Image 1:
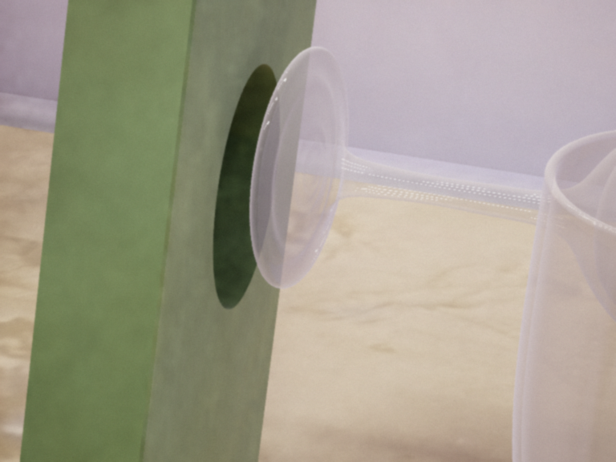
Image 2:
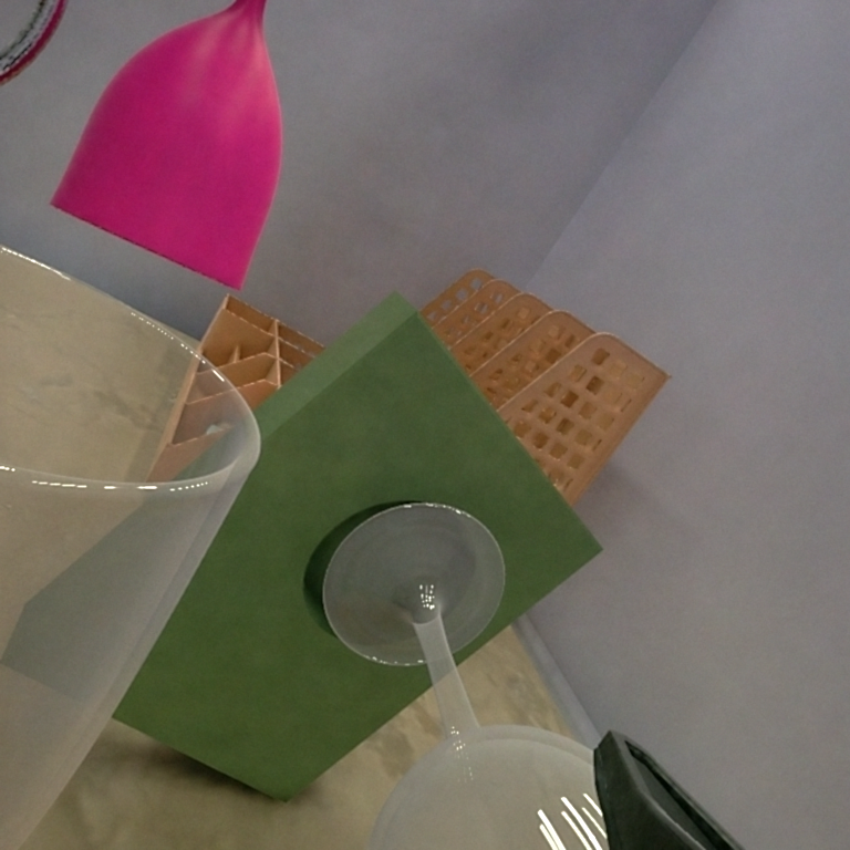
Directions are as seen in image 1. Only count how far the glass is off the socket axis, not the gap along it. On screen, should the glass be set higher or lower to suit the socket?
lower
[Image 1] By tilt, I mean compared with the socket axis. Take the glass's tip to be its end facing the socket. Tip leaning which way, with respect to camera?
Away from the camera.
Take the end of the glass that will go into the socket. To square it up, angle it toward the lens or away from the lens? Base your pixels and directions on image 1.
Toward the lens
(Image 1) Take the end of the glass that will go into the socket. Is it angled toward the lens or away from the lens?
Away from the lens
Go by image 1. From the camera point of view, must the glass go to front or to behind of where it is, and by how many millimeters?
To behind, 2 mm
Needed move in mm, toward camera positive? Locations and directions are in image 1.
-2 mm
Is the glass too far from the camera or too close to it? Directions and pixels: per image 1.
Too close to the camera, by 2 mm.
